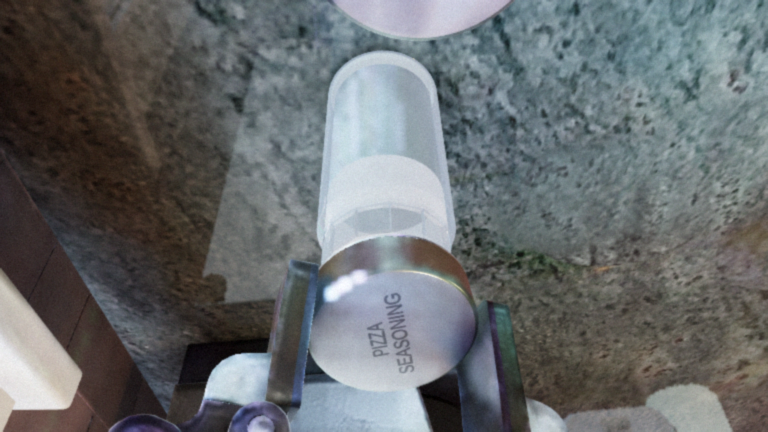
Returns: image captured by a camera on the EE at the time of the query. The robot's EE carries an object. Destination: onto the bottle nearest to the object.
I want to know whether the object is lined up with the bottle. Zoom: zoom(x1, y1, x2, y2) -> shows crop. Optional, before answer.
zoom(270, 172, 530, 432)
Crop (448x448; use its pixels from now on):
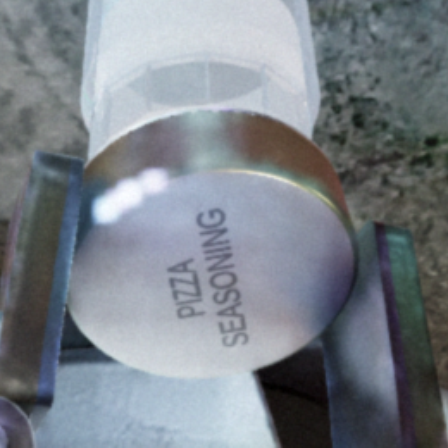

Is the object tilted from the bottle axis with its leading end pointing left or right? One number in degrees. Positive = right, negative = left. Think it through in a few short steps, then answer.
Leading end at (204, 219)
10 mm back along its center line: (210, 263)
If it were straight, that would be at (205, 273)
The difference has a component of 5.2 px right
At about 6.58 px/mm, that's 5.2 / 6.58 = 0.8 mm
Its back end leans asin(0.8 / 10) = 5° that way, so its leading end points left
So: -5

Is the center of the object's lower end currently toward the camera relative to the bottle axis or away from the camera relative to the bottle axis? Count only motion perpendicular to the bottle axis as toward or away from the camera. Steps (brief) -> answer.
Leading end at (204, 219), bottle at (202, 173)
Gap along the axis ≈ 10.9 mm
Pushed straight on, it lands at (202, 165)
Its miss has a component of 8.0 px toward the camera
Scale that way ≈ 3.63 px/mm
Offset = 8.0 / 3.63 = 2.2 mm
So: toward

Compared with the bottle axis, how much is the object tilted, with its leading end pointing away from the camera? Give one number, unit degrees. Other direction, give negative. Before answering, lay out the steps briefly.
If it were straight, the object would be seen about 56° from end-on
It's seen about 42° from end-on
Its back end leans 56 - 42 = 14° toward the camera, so its leading end points away from the camera
So: 14

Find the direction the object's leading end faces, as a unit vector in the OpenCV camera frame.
[-0.09, -0.55, 0.83]

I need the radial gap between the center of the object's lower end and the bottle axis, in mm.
2.2 mm
